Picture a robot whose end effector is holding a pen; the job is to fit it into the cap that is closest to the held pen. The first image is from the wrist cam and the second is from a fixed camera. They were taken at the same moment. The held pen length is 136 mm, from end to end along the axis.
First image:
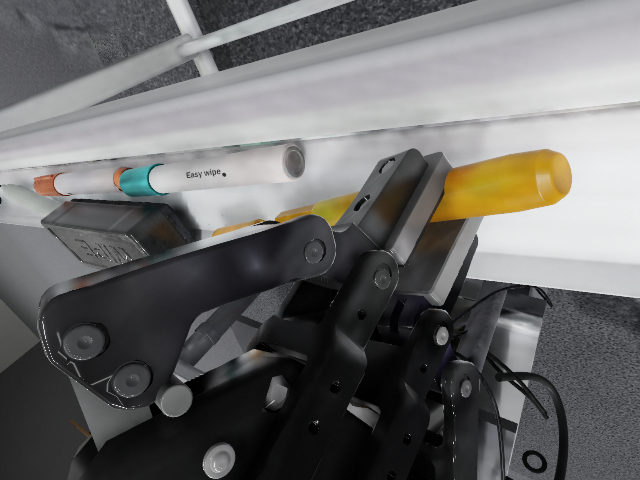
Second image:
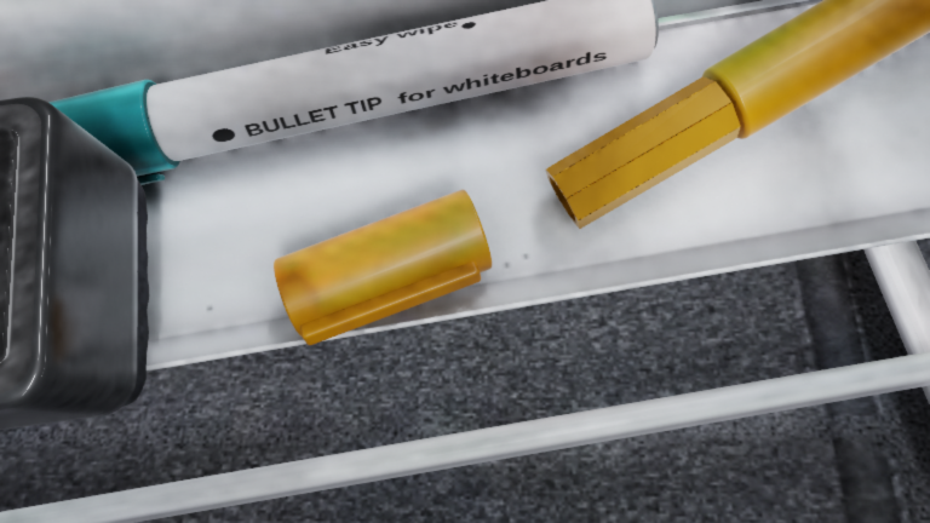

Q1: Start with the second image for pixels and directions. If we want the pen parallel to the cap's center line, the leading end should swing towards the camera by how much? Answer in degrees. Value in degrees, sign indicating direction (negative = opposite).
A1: 8
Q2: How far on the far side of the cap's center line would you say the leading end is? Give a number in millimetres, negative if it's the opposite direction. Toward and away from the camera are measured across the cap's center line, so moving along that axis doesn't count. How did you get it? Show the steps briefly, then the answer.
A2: The second image: leading end at x=562, y=199, cap at x=477, y=228
The first image: leading end at x=285, y=224, cap at x=261, y=233
Let g be the gap along the axis, d the offset away from the second image's camera, and s the offset downward in the second image
s ≈ 0.1 mm
In the second image it looks 17.8 mm out along the axis: 0.99 g - 0.11 d = 17.8
In the first image it looks -2.7 mm across the axis (down is positive): -0.82 d + 0.57 s = -2.7
Solving: g = 18.4 mm, d = 3.4 mm
So: 3.4
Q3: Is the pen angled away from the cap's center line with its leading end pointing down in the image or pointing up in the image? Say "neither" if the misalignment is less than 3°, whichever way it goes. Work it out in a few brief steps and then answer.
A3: Leading end at x=562, y=199
50 mm back along its center line: x=785, y=69
If it were straight, that would be at x=788, y=118
The difference has a component of 46.8 px up in the image
At about 5.01 px/mm, that's 46.8 / 5.01 = 9.3 mm
Its rear end leans asin(9.3 / 50) = 11° that way, so its leading end points down in the image
So: down
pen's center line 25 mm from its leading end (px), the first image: x=311, y=219
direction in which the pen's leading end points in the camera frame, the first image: [-0.56, 0.06, 0.82]
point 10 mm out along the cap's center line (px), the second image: x=526, y=211
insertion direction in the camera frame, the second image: [-0.94, 0.34, -0.08]
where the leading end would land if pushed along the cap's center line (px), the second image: x=476, y=229
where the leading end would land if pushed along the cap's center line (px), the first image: x=263, y=228
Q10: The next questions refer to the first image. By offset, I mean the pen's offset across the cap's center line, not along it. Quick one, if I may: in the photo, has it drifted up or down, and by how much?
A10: Up, 2.7 mm
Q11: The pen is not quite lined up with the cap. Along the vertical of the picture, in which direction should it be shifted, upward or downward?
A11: Downward
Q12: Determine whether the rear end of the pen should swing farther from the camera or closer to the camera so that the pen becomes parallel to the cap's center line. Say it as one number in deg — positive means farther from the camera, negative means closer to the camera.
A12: 13
